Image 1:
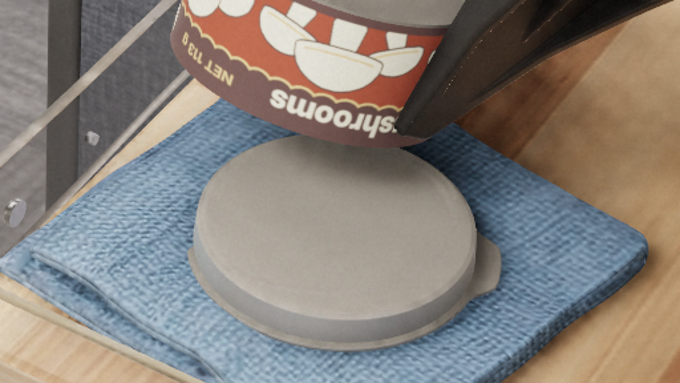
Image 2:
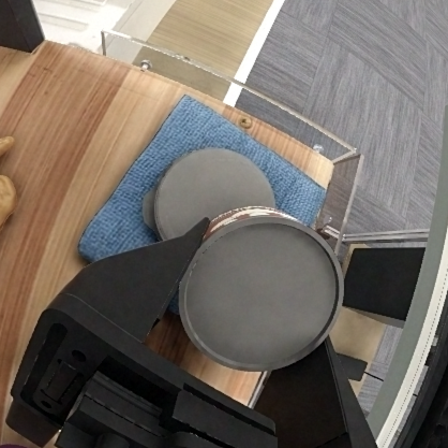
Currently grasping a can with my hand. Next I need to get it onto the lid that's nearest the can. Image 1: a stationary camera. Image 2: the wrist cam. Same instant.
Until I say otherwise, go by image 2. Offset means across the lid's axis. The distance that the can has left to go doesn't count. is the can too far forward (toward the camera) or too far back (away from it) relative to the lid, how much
too far back, 8 mm

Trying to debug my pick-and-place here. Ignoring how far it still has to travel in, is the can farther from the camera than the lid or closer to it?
Farther

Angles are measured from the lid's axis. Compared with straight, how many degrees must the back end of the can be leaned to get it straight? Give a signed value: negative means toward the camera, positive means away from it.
+14°

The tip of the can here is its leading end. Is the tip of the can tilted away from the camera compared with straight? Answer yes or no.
yes

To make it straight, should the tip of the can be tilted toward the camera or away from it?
The tip should be tilted 14° toward the camera.

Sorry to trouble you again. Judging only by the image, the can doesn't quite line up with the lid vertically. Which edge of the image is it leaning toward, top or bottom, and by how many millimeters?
Bottom, 35 mm

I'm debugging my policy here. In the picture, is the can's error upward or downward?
Downward

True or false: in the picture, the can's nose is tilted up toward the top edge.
True

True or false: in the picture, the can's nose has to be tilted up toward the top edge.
False
